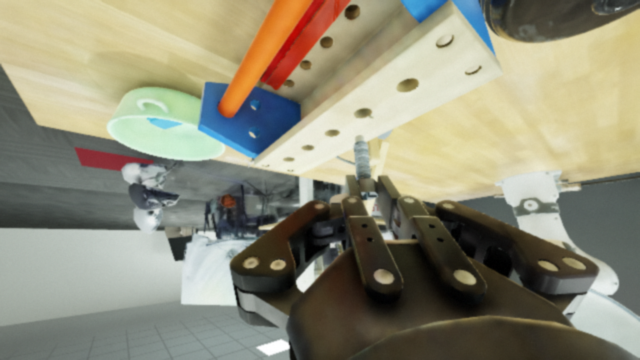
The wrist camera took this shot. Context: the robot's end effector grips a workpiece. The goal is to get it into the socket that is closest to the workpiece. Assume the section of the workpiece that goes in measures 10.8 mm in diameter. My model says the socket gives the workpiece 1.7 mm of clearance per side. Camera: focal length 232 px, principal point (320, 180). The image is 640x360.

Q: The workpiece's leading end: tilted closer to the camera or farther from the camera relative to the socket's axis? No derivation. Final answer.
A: Farther
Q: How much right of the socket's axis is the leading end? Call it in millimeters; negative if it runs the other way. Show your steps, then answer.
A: Leading end at (359, 137), socket at (362, 113)
Gap along the axis ≈ 18.5 mm
Pushed straight in, it lands at (357, 117)
Its miss has a component of 5.8 px left
Scale that way ≈ 1.24 px/mm
Offset = 5.8 / 1.24 = 4.7 mm
So: -4.7
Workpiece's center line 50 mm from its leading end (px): (365, 194)
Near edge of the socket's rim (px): (362, 108)
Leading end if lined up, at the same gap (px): (365, 134)
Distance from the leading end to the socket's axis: 6.5 mm
